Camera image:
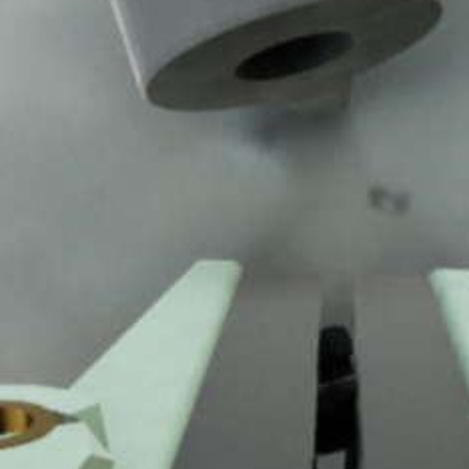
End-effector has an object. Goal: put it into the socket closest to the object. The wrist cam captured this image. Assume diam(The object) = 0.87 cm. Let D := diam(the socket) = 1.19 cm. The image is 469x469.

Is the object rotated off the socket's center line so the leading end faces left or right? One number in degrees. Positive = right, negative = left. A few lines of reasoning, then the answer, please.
Leading end at (319, 330)
10 mm back along its center line: (351, 429)
If it were straight, that would be at (350, 429)
The difference has a component of 1.0 px right
At about 10.37 px/mm, that's 1.0 / 10.37 = 0.1 mm
Its back end leans asin(0.1 / 10) = 1° that way, so its leading end points left
Answer: -1

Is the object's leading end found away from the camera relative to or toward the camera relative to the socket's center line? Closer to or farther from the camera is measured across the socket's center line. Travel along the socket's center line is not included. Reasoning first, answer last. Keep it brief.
Leading end at (319, 330), socket at (295, 57)
Gap along the axis ≈ 25.2 mm
Pushed straight in, it lands at (239, 67)
Its miss has a component of 5.9 px toward the camera
Scale that way ≈ 2.92 px/mm
Offset = 5.9 / 2.92 = 2.0 mm
Answer: toward
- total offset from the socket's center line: 5.7 mm
